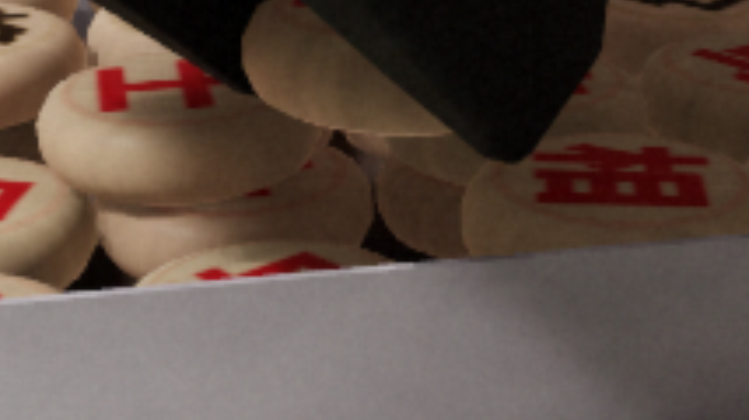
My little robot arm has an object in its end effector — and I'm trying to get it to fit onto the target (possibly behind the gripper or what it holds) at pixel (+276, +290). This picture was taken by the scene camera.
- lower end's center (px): (402, 96)
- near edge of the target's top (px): (272, 362)
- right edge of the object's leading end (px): (548, 96)
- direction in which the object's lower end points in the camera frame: [-0.04, 0.94, 0.34]
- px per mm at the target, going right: 12.3
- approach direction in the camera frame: [-0.03, 0.93, 0.36]
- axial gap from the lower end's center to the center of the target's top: 13 mm
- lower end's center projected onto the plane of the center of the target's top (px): (402, 238)
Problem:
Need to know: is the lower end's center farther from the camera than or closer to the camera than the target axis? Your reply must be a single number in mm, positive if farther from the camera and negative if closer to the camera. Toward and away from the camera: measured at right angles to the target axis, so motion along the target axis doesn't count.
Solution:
+10
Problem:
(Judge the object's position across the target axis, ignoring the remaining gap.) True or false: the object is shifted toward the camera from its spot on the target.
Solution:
False
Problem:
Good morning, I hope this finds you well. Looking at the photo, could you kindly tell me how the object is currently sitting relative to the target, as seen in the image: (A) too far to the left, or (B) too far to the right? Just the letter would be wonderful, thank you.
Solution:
B
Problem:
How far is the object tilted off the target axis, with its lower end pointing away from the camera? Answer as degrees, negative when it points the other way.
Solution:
-1
